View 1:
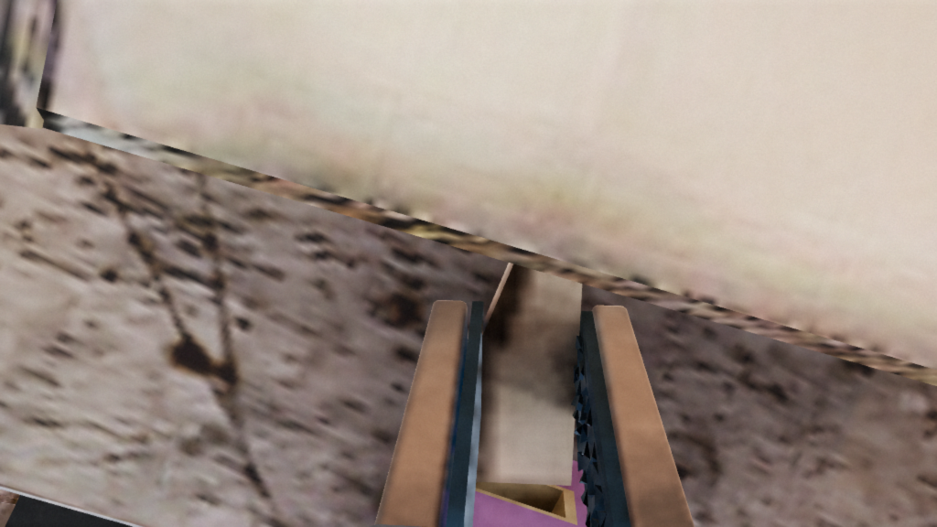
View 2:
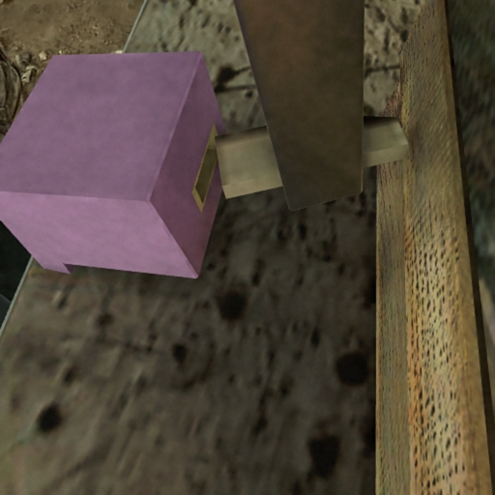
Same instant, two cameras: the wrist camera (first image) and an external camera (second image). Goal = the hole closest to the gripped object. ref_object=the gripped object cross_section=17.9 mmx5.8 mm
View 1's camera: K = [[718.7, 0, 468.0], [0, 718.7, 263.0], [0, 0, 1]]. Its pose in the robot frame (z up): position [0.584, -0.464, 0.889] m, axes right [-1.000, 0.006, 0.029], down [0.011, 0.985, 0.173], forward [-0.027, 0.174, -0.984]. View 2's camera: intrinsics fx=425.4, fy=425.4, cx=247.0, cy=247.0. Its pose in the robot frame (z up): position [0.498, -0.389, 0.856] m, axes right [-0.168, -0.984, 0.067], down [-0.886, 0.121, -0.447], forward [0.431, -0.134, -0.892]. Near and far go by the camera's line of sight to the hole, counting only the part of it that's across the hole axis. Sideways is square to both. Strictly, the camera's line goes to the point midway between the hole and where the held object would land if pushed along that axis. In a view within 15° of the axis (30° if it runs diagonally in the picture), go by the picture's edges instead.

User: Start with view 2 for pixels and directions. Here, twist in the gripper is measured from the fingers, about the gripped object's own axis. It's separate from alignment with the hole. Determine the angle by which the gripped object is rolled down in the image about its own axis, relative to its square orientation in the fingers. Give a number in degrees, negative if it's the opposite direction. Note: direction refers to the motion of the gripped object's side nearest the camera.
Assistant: 1

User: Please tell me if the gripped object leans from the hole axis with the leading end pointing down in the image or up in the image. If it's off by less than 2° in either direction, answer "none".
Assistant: Down

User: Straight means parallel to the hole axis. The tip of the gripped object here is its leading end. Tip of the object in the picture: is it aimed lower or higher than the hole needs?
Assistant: lower

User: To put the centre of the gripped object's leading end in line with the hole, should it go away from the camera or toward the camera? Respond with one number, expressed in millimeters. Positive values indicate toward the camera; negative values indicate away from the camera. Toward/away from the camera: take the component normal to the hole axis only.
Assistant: 0

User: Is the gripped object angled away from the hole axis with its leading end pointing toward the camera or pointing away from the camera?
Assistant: Toward

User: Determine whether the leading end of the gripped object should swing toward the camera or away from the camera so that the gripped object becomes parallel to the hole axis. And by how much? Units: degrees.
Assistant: 14° away
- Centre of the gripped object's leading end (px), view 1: [523, 474]
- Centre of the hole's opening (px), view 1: [517, 488]
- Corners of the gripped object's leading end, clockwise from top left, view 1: [477, 463], [568, 466], [571, 485], [476, 482]
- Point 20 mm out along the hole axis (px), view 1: [558, 408]
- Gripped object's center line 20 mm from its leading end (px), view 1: [526, 384]
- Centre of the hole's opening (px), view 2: [207, 167]
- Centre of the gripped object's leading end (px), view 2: [220, 167]
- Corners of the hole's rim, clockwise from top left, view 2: [212, 131], [218, 149], [202, 204], [195, 187]
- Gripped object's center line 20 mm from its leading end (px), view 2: [290, 151]
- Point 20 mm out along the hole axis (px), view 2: [277, 170]
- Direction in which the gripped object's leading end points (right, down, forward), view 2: [-0.98, 0.20, 0.05]
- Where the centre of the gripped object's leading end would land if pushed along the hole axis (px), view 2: [208, 166]
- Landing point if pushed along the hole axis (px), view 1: [516, 487]
